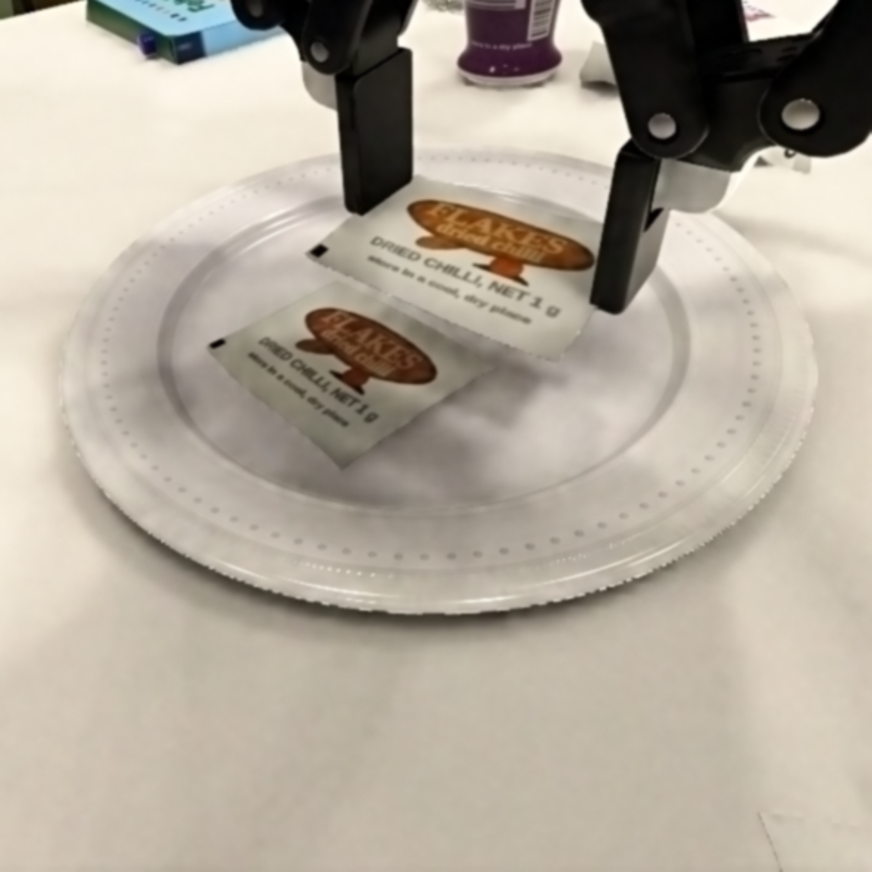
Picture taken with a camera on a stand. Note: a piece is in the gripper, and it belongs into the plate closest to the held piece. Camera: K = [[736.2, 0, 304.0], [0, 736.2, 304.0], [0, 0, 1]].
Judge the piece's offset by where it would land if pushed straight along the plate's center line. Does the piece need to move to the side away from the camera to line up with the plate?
Yes
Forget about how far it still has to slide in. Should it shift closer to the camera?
No
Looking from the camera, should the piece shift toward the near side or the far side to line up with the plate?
Far side
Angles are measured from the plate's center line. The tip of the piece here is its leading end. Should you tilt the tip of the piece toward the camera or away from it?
toward
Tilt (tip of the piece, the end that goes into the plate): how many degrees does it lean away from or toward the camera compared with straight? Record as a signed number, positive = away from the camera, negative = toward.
4.3°
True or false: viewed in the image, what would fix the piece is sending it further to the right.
False
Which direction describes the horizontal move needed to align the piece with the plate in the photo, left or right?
Left
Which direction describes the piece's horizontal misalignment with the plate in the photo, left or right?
Right
